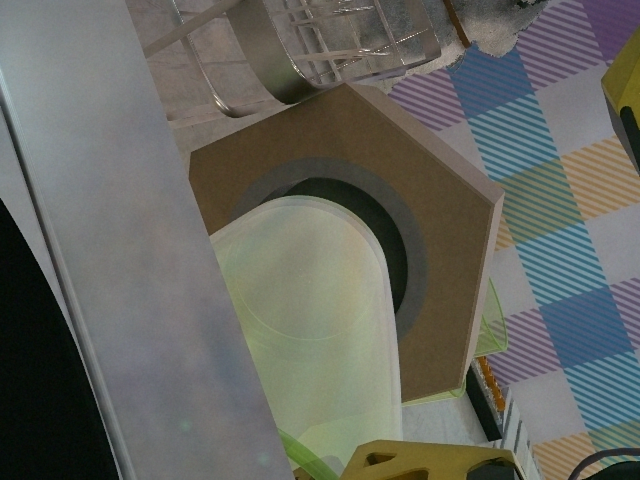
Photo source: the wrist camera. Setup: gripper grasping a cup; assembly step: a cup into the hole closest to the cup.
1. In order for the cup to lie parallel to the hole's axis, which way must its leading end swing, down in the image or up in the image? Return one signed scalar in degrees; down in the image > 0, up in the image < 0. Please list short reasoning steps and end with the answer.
Leading end at (305, 274)
50 mm back along its center line: (272, 342)
If it were straight, that would be at (244, 311)
The difference has a component of 29.6 px down in the image
At about 3.39 px/mm, that's 29.6 / 3.39 = 8.7 mm
Its rear end leans asin(8.7 / 50) = 10° that way, so its leading end points up in the image
Answer: 10
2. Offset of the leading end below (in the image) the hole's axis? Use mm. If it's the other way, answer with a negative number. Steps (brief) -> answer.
Leading end at (305, 274), hole at (320, 266)
Gap along the axis ≈ 16.5 mm
Pushed straight in, it lands at (320, 264)
Its miss has a component of 1.4 px up in the image
Scale that way ≈ 2.63 px/mm
Offset = 1.4 / 2.63 = 0.5 mm
Answer: -0.5
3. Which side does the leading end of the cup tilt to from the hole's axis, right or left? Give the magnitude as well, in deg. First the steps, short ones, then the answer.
Leading end at (305, 274)
50 mm back along its center line: (272, 342)
If it were straight, that would be at (244, 311)
The difference has a component of 25.7 px right
At about 3.25 px/mm, that's 25.7 / 3.25 = 7.9 mm
Its rear end leans asin(7.9 / 50) = 9° that way, so its leading end points left
Answer: left, 9°
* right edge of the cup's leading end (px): (388, 275)
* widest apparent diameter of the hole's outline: 177 px
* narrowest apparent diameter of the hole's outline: 163 px
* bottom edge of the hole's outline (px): (320, 350)
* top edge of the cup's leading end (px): (302, 194)
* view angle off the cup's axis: 25°
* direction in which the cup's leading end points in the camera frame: [0.17, -0.34, 0.92]
